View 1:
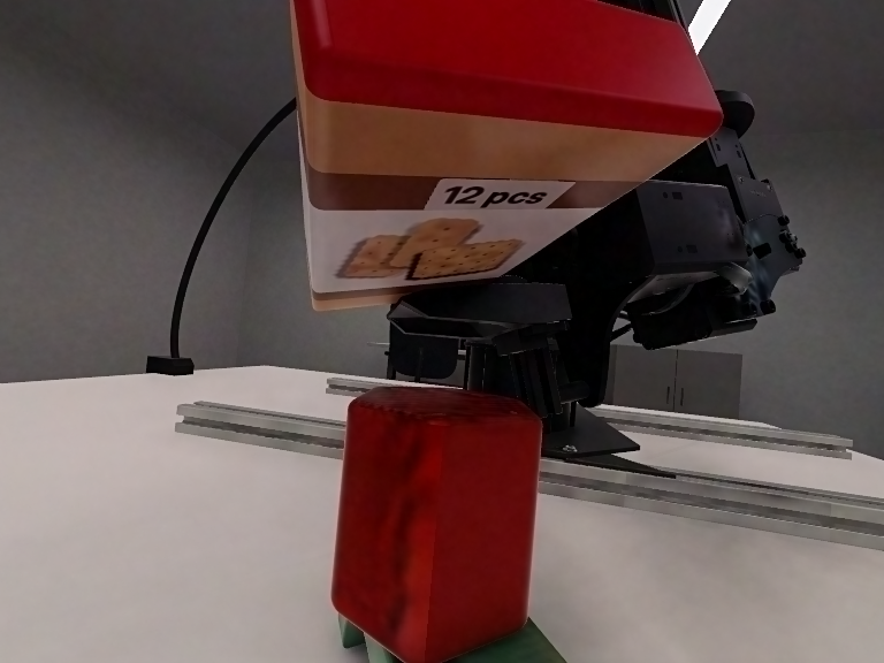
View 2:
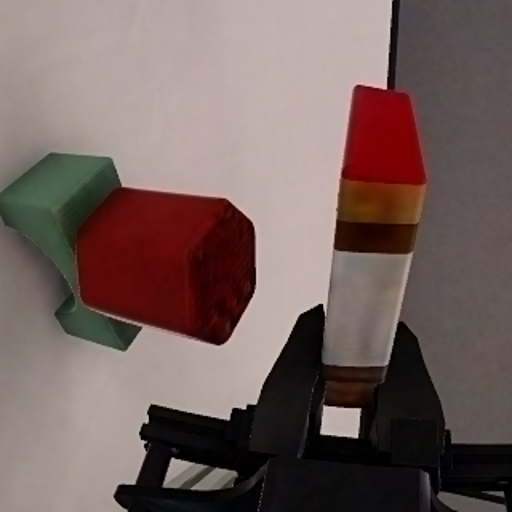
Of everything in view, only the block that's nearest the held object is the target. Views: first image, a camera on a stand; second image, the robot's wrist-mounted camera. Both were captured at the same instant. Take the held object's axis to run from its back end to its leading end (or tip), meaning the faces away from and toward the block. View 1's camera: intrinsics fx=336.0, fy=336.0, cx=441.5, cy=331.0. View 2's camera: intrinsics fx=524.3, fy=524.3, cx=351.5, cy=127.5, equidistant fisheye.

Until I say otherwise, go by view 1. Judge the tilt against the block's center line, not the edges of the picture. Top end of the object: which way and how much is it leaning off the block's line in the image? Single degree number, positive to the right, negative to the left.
-15°
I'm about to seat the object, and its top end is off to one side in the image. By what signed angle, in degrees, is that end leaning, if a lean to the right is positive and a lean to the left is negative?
-15°
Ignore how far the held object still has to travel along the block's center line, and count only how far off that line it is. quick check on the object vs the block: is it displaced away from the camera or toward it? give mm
toward the camera, 10.1 mm
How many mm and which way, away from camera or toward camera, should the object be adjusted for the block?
10.1 mm away from the camera.
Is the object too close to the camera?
Yes.
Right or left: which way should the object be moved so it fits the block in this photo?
right
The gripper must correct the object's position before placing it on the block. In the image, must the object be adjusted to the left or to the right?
To the right
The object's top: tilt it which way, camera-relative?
Toward the camera.
